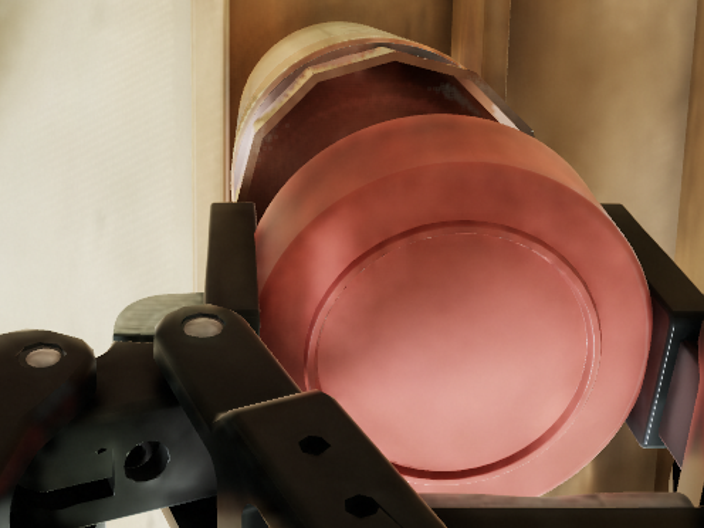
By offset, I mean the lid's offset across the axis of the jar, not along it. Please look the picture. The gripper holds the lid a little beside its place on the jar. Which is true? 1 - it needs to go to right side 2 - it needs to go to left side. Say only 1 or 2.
2

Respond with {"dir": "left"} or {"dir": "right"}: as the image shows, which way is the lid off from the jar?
{"dir": "right"}

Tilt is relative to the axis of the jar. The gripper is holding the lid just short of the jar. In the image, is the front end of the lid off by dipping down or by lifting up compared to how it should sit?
up

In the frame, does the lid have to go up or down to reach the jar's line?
It has to go up in the frame.

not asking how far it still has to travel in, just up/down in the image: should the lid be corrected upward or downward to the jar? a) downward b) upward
b

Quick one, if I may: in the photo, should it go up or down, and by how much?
Up, 10.9 mm
